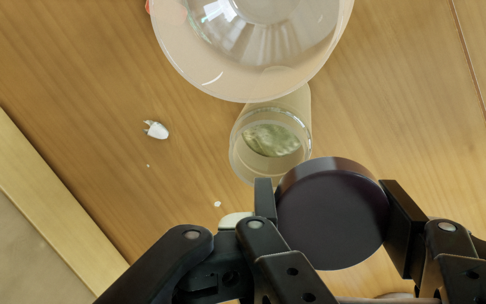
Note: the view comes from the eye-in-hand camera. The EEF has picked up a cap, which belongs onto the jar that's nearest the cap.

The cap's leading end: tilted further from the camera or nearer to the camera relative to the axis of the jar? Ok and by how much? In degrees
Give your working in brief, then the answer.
Leading end at (325, 206)
10 mm back along its center line: (330, 221)
If it were straight, that would be at (326, 222)
The difference has a component of 1.2 px nearer to the camera
At about 2.19 px/mm, that's 1.2 / 2.19 = 0.5 mm
Its back end leans asin(0.5 / 10) = 3° that way, so its leading end points further from the camera
Final answer: Further, 3 degrees

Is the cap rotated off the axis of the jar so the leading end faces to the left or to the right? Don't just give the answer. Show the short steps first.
Leading end at (325, 206)
10 mm back along its center line: (330, 221)
If it were straight, that would be at (326, 222)
The difference has a component of 3.2 px to the right
At about 2.75 px/mm, that's 3.2 / 2.75 = 1.2 mm
Its back end leans asin(1.2 / 10) = 7° that way, so its leading end points to the left
Final answer: Left

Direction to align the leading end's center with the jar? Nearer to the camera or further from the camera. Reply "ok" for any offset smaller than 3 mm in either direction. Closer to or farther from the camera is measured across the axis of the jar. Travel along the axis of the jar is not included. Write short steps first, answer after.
Leading end at (325, 206), jar at (268, 156)
Gap along the axis ≈ 35.9 mm
Pushed straight on, it lands at (322, 162)
Its miss has a component of 3.3 px further from the camera
Scale that way ≈ 1.86 px/mm
Offset = 3.3 / 1.86 = 1.8 mm
Final answer: ok

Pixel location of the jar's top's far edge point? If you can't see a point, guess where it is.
(267, 191)

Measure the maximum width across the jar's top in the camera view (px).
81 px

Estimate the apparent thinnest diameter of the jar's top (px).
70 px

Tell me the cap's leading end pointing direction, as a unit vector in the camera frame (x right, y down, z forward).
[0.02, -0.41, 0.91]

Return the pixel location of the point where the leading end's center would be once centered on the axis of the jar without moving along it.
(261, 199)
